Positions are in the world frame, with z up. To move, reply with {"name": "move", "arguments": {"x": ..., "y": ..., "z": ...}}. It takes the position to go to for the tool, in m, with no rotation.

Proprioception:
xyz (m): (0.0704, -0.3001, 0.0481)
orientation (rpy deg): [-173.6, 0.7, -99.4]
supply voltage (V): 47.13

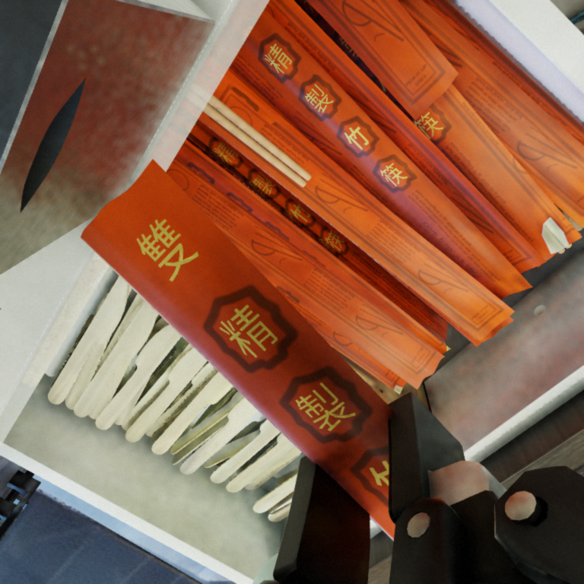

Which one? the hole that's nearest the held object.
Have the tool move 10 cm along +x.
{"name": "move", "arguments": {"x": 0.1704, "y": -0.3001, "z": 0.0481}}

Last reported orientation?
[-173.6, 0.7, -99.4]
